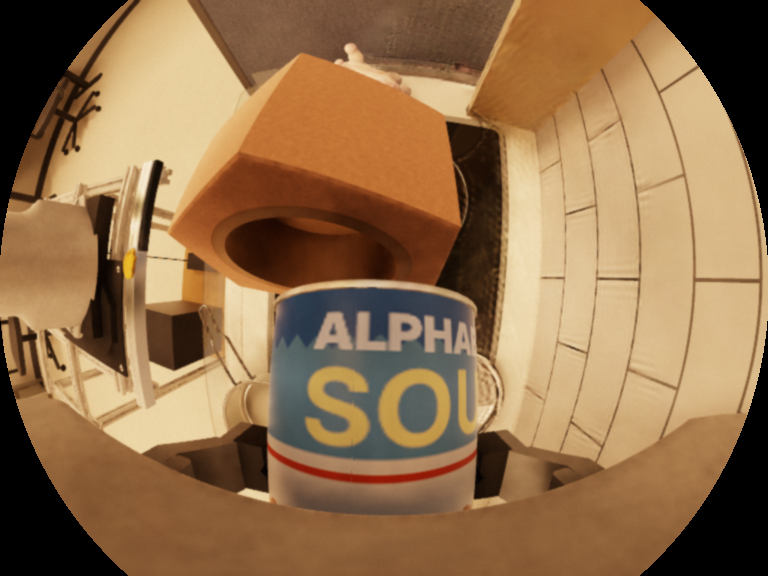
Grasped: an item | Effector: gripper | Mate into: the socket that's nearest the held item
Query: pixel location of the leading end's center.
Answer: [375, 315]
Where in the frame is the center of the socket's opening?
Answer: [309, 265]
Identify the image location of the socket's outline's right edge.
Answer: [394, 275]
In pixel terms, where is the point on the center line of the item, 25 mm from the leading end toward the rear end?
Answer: [373, 391]
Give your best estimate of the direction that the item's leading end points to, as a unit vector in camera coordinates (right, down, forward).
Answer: [0.02, -0.94, 0.34]
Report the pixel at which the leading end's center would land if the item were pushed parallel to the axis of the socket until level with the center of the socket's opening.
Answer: [378, 257]
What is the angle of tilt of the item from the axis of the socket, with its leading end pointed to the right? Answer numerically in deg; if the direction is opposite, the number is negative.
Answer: -1
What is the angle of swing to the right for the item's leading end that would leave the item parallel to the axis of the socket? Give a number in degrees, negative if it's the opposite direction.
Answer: 1
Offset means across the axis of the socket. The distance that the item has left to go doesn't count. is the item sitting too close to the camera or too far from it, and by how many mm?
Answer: too close to the camera, 15.2 mm
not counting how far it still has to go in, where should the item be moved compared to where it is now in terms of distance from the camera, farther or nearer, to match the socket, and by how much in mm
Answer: farther, 15.2 mm
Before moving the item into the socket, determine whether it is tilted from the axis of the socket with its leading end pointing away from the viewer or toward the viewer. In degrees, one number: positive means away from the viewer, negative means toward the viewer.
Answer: 2
